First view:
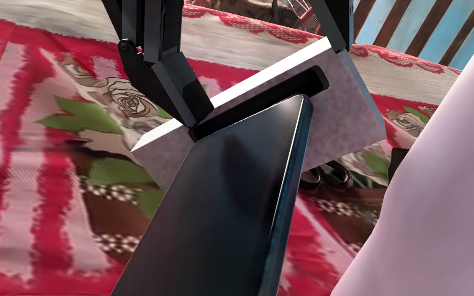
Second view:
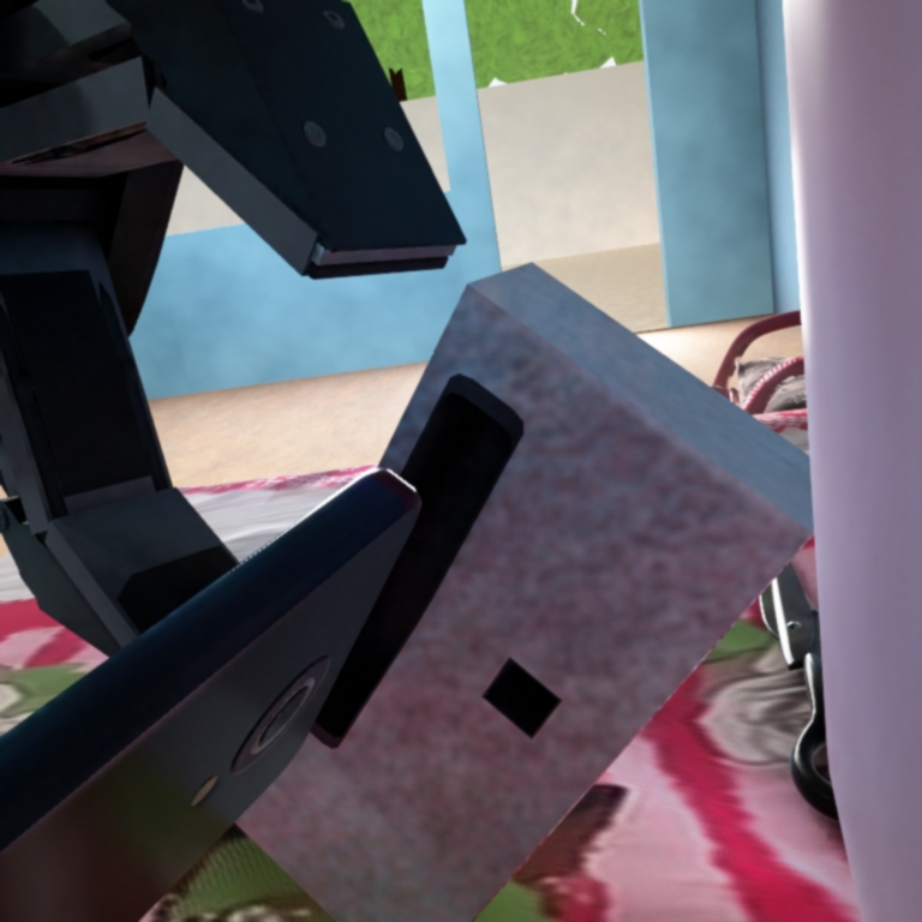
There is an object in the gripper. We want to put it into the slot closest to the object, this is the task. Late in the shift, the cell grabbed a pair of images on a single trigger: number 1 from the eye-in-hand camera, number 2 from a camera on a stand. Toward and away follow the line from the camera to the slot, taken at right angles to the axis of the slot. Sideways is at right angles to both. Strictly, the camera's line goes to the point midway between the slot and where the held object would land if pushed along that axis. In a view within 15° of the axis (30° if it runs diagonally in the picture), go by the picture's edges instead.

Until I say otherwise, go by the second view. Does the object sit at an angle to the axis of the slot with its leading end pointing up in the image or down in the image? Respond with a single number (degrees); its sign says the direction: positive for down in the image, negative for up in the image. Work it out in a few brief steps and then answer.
Leading end at (341, 622)
50 mm back along its center line: (112, 829)
If it were straight, that would be at (104, 801)
The difference has a component of 27.0 px down in the image
At about 7.85 px/mm, that's 27.0 / 7.85 = 3.4 mm
Its tail end leans asin(3.4 / 50) = 4° that way, so its leading end points up in the image
So: -4
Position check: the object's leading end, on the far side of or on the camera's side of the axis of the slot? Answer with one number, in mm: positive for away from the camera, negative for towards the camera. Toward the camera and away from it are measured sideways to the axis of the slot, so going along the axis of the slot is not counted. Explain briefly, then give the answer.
The second view: leading end at (341, 622), slot at (389, 587)
The first view: leading end at (250, 122), slot at (254, 111)
Let g be the gap along the axis, d the offset away from the second view's camera, and s the offset downward in the second view
s ≈ -0.2 mm
In the second view it looks 10.0 mm out along the axis: 0.69 g + 0.72 d = 10.0
In the first view it looks 0.1 mm across the axis (right is positive): -0.84 d + 0.54 s = 0.1
Solving: g = 14.8 mm, d = -0.2 mm
So: -0.2
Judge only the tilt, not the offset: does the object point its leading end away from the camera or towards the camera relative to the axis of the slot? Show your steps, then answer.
Leading end at (341, 622)
50 mm back along its center line: (112, 829)
If it were straight, that would be at (104, 801)
The difference has a component of 11.8 px away from the camera
At about 3.92 px/mm, that's 11.8 / 3.92 = 3.0 mm
Its tail end leans asin(3.0 / 50) = 3° that way, so its leading end points towards the camera
So: towards
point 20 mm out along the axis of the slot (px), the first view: (248, 127)
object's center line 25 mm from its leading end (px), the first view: (239, 149)
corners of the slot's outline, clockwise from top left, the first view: (191, 129), (312, 67), (326, 90), (204, 148)
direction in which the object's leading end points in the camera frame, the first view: [0.24, -0.58, 0.78]
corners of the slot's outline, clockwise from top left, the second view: (449, 385), (522, 440), (341, 745), (288, 697)
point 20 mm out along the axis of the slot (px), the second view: (321, 638)
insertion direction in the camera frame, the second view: [0.50, -0.32, 0.81]
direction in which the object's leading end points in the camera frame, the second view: [0.49, -0.40, 0.77]
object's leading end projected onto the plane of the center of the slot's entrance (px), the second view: (389, 585)
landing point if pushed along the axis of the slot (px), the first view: (254, 110)
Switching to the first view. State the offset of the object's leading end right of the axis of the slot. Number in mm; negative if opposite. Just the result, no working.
0.1
